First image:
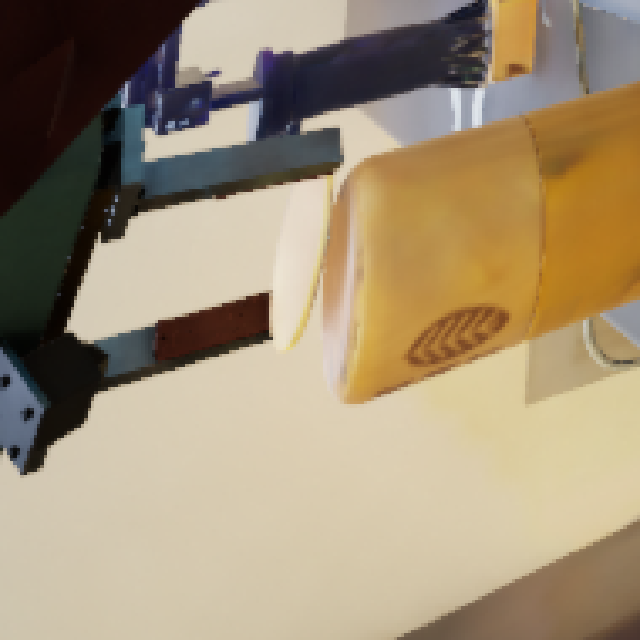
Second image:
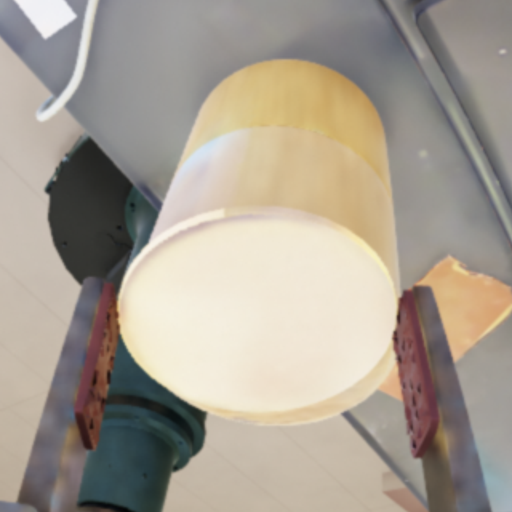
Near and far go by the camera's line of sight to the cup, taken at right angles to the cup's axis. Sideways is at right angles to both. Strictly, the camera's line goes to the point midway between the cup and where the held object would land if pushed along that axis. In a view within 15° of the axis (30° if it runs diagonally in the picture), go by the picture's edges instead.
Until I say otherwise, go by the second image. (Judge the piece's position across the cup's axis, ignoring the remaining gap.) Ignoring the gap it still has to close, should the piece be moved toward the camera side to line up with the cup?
No
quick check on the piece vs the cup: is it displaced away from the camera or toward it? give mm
toward the camera, 25.0 mm
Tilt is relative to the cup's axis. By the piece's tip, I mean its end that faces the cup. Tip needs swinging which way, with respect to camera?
Toward the camera.
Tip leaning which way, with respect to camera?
Away from the camera.
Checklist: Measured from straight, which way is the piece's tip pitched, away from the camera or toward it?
The tip is pitched 1.9° away from the camera.
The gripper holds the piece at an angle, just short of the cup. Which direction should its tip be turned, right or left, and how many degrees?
Right, 6.3 degrees
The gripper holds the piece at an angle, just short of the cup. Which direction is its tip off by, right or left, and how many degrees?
Left, 6.3 degrees
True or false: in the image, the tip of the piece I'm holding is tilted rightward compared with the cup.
False
